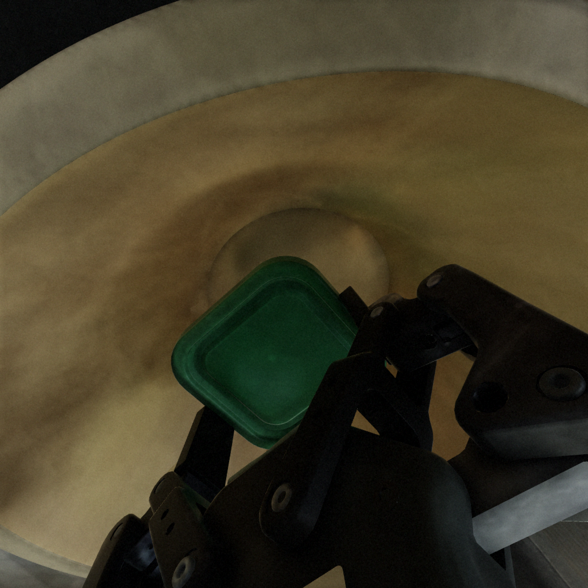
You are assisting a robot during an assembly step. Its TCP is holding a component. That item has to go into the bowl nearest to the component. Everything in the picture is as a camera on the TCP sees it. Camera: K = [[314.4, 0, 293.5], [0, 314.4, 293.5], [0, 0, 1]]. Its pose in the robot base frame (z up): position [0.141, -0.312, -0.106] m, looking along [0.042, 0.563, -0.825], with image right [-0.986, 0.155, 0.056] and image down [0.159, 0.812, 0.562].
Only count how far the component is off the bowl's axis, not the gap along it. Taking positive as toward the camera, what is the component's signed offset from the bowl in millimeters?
+29.6 mm
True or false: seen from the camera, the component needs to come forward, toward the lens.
False
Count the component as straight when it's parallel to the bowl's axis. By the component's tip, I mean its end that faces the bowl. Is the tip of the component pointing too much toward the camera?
No
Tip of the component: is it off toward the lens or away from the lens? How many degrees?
Away from the lens, 14.6°
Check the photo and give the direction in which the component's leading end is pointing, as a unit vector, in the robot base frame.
[0.03, 0.25, -0.97]
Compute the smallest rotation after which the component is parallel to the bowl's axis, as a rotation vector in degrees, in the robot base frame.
[-15, 2, 0]
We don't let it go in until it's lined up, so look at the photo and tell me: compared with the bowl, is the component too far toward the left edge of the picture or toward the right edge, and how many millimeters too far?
Toward the left edge, 21.1 mm
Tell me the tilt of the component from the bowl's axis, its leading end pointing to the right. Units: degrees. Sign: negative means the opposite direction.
-0.6
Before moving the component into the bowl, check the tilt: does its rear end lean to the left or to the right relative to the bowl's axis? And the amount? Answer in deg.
Right, 0.6°
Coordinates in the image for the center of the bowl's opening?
(321, 370)
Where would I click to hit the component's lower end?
(280, 356)
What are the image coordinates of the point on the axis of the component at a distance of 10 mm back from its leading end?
(280, 367)
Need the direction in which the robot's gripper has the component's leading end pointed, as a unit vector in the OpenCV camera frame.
[-0.04, -0.34, 0.94]
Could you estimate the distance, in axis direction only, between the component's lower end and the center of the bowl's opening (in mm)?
14.6 mm
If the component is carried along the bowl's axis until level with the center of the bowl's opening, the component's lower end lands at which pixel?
(280, 336)
